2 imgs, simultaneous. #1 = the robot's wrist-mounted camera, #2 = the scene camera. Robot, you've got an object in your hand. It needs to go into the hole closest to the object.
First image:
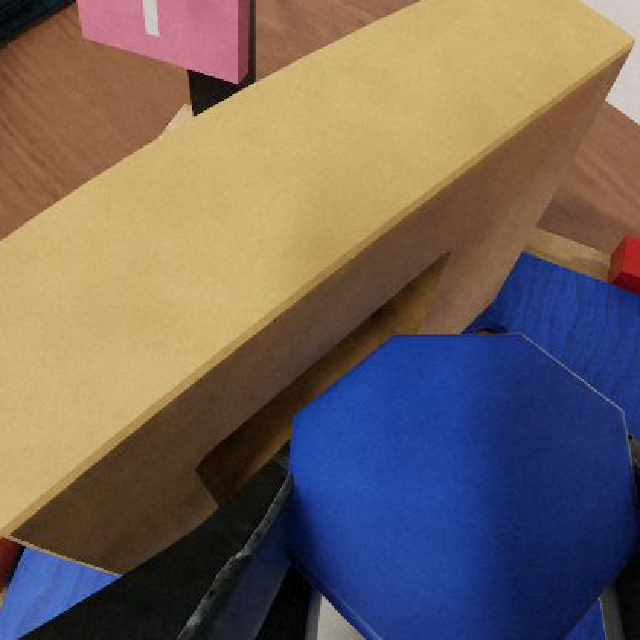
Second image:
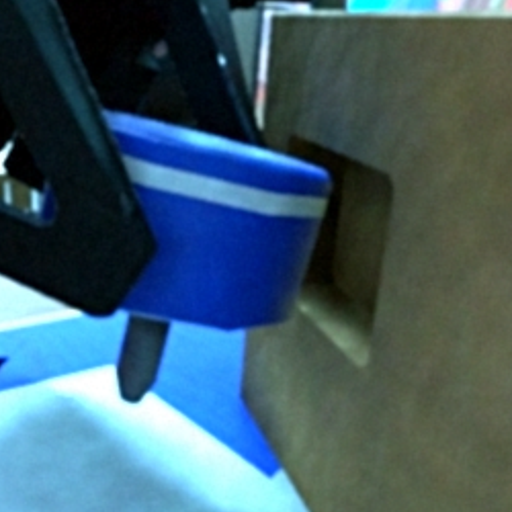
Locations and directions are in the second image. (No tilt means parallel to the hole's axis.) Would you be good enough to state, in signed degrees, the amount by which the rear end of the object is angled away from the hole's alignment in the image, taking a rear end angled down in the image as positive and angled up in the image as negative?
-12°
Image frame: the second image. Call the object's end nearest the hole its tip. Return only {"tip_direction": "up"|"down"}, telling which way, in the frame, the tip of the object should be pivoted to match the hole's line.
{"tip_direction": "up"}
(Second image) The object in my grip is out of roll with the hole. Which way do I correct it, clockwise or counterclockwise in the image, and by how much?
Clockwise, by 3°.
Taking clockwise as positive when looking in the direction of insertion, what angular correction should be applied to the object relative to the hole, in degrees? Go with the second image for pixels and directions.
3°
